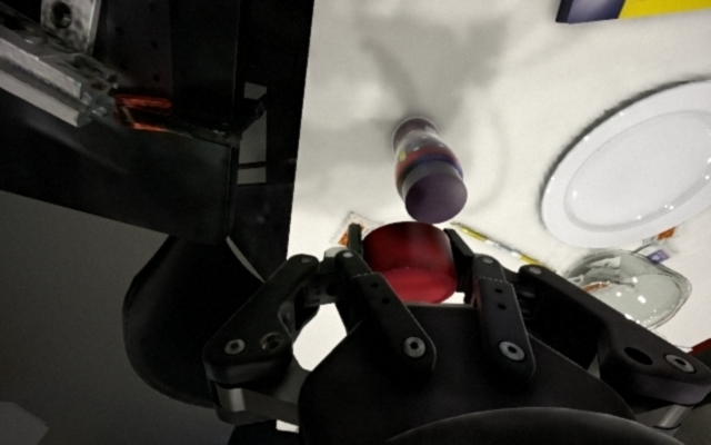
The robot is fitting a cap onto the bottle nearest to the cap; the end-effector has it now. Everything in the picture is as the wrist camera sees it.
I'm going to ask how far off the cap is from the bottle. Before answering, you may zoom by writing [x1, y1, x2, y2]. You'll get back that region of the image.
[310, 120, 510, 320]
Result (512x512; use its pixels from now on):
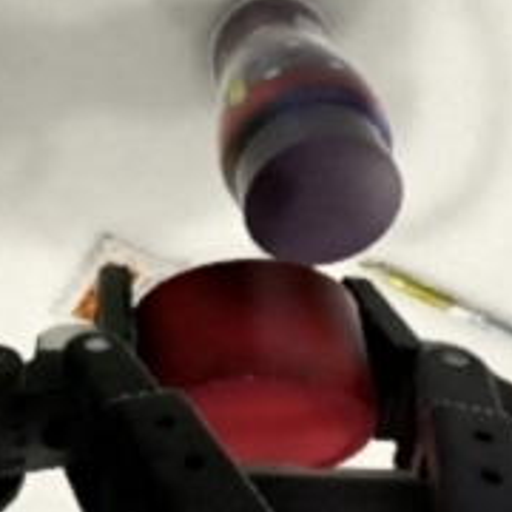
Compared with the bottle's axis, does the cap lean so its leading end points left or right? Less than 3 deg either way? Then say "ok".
right
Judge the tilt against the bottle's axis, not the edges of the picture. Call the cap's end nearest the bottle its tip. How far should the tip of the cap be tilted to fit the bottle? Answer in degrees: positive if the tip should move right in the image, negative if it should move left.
-5.0°
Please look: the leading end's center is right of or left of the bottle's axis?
left
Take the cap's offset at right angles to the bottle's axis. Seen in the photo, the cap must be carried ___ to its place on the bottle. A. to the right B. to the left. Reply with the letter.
A
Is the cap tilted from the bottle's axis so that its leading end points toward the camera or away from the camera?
toward
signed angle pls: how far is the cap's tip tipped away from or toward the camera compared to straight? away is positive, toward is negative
-10.9°
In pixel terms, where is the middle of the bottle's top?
(322, 206)
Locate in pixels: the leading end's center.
(239, 328)
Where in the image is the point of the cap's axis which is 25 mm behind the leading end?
(247, 428)
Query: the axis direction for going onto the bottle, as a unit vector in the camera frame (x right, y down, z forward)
[0.03, -0.62, 0.79]
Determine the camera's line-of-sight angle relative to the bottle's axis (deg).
36.2 deg
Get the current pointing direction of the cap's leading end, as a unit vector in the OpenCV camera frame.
[0.05, -0.77, 0.64]
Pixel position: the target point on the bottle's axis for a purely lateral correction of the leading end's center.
(359, 305)
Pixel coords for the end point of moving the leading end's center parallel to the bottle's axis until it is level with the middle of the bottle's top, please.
(223, 228)
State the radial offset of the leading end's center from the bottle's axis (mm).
27 mm
